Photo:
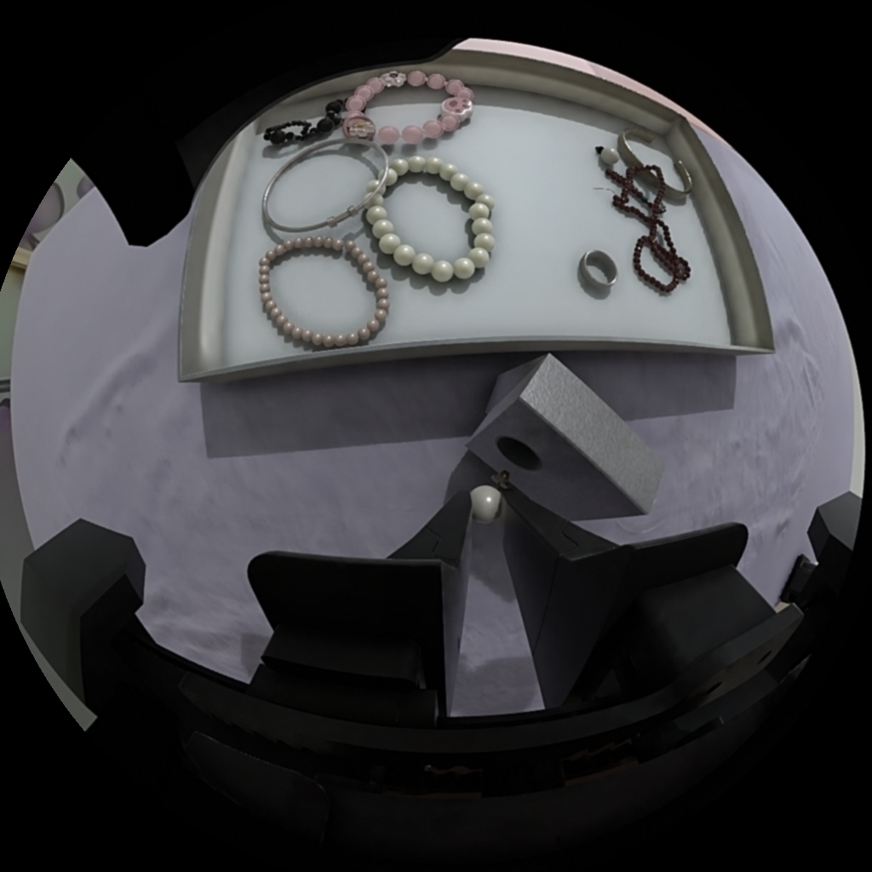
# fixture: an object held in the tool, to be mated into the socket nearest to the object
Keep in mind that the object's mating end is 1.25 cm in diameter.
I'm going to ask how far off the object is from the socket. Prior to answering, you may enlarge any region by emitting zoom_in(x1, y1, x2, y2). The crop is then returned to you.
zoom_in(460, 430, 610, 580)
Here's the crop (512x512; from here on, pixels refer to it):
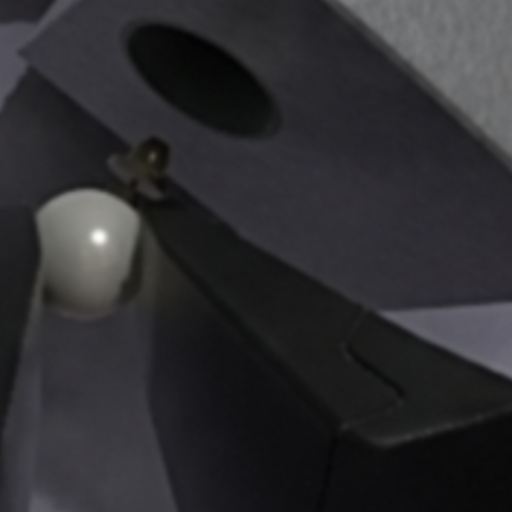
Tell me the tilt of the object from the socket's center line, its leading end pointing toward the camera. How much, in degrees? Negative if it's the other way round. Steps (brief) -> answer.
Leading end at (161, 141)
20 mm back along its center line: (52, 303)
If it were straight, that would be at (53, 299)
The difference has a component of 4.8 px away from the camera
At about 2.02 px/mm, that's 4.8 / 2.02 = 2.4 mm
Its tail end leans asin(2.4 / 20) = 7° that way, so its leading end points toward the camera
=> 7
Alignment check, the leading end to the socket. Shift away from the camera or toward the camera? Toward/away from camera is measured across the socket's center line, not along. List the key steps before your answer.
Leading end at (161, 141), socket at (199, 81)
Gap along the axis ≈ 5.0 mm
Pushed straight in, it lands at (186, 104)
Its miss has a component of 25.7 px away from the camera
Scale that way ≈ 4.1 px/mm
Offset = 25.7 / 4.1 = 6.3 mm
=> toward
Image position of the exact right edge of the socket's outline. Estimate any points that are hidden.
(269, 129)
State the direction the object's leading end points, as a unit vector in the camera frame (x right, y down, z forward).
[0.58, -0.78, 0.22]
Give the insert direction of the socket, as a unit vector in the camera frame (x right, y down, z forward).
[0.59, -0.73, 0.33]
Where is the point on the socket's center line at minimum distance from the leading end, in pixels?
(173, 120)
